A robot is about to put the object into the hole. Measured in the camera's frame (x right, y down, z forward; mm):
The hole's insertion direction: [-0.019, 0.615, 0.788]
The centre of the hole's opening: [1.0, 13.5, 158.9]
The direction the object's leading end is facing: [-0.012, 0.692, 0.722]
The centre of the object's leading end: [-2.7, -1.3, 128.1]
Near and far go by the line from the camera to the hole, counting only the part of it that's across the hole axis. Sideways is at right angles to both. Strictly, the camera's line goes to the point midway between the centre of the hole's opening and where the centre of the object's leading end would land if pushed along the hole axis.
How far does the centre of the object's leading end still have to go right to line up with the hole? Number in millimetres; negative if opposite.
4.2
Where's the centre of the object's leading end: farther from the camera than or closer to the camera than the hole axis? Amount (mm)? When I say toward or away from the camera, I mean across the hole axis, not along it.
Closer, 7.4 mm
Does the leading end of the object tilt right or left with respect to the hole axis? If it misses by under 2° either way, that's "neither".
neither
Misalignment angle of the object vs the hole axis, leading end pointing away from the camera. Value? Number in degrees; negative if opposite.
-6
